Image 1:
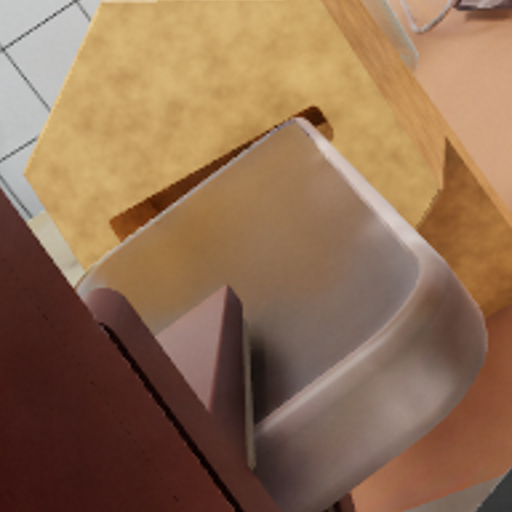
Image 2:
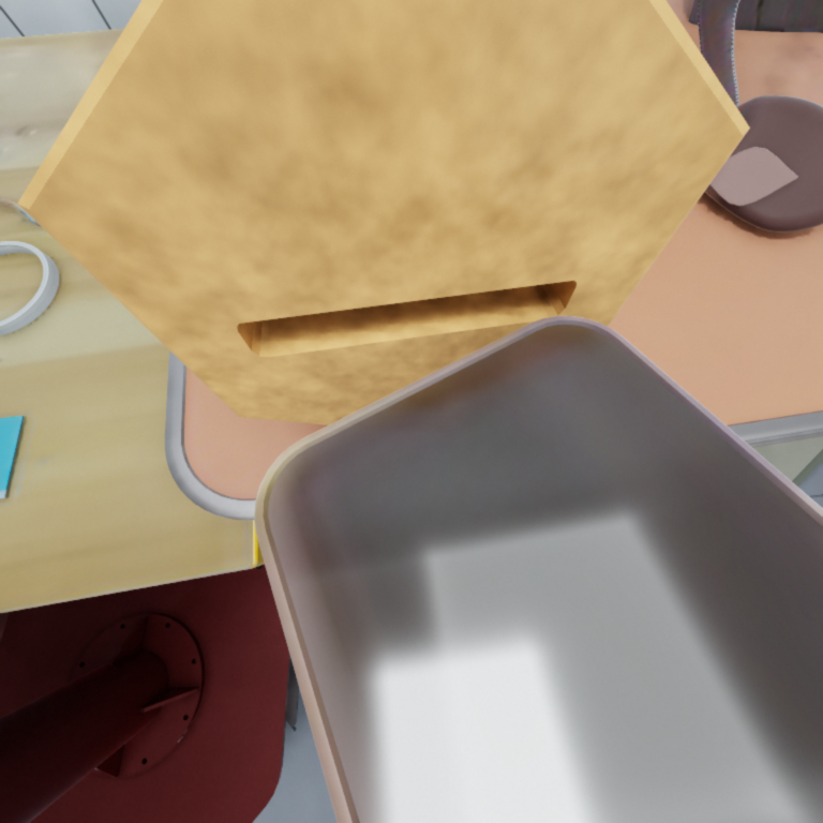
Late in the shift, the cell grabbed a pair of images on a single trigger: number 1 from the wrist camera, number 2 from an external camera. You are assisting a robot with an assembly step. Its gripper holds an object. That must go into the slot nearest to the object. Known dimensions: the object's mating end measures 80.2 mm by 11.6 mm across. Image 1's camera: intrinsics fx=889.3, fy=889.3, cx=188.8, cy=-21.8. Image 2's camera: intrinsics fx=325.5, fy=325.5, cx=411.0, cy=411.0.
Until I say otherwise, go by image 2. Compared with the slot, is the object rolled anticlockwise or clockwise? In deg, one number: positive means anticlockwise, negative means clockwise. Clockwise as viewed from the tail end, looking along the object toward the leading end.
+4
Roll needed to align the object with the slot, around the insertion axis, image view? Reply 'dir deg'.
cw 4
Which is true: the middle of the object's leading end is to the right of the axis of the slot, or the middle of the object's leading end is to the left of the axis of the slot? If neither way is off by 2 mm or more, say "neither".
neither
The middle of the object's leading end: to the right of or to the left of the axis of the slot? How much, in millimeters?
0.5 mm left
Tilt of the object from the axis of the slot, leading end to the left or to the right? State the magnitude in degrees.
19° left
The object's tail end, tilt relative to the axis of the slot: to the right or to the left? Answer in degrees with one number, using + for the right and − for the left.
+19
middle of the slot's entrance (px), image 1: [217, 181]
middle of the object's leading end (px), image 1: [198, 207]
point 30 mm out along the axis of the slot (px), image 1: [190, 221]
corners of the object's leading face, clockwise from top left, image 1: [96, 260], [278, 124], [301, 155], [119, 291]
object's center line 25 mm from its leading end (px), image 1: [198, 229]
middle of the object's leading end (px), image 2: [424, 387]
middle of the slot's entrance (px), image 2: [412, 320]
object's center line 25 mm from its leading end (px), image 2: [491, 486]
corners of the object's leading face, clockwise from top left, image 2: [271, 448], [553, 307], [540, 340], [295, 467]
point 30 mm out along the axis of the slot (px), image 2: [436, 428]
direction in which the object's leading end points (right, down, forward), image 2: [-0.47, -0.76, 0.45]
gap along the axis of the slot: 19.7 mm
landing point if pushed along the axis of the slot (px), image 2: [410, 321]
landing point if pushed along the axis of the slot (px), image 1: [216, 182]
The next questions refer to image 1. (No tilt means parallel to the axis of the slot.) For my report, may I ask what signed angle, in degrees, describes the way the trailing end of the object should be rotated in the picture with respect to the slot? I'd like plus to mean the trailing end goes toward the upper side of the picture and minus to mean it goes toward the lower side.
-11°
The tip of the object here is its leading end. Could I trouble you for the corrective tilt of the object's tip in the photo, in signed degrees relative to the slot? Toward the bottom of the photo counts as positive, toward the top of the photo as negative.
-11°
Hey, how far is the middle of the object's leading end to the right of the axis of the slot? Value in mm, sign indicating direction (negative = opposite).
-0.4
